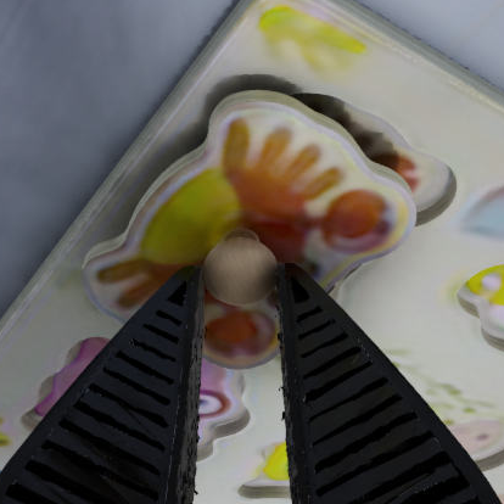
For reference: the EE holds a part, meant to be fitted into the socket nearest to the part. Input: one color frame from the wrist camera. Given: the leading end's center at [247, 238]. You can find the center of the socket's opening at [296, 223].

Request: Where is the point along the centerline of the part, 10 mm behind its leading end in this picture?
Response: [247, 275]

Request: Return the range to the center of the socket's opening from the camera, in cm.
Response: 15.8 cm

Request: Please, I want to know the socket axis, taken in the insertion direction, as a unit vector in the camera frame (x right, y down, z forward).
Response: [0.00, -0.64, 0.77]

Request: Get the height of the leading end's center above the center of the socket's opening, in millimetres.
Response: 8.1 mm

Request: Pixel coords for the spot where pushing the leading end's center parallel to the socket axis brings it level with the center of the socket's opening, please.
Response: [247, 207]

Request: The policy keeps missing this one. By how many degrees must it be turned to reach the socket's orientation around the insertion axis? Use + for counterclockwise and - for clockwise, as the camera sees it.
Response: 3°

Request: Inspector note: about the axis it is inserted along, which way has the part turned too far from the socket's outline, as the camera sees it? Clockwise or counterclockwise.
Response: clockwise

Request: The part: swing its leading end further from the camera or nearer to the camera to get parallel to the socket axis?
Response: nearer

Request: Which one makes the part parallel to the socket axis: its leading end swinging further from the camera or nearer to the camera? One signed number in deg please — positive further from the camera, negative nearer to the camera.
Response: -8

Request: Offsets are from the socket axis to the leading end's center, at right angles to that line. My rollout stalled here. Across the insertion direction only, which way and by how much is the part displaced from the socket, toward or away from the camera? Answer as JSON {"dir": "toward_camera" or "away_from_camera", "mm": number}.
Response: {"dir": "toward_camera", "mm": 4.9}

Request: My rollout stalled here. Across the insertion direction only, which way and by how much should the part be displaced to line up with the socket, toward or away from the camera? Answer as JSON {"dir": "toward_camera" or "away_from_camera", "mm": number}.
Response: {"dir": "away_from_camera", "mm": 4.9}

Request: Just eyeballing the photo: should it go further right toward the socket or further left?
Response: It should go further right.

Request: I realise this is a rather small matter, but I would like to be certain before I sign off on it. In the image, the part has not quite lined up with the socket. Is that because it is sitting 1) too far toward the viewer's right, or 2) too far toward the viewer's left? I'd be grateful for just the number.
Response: 2

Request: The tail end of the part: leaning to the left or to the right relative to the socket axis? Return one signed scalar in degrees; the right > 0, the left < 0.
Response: 1
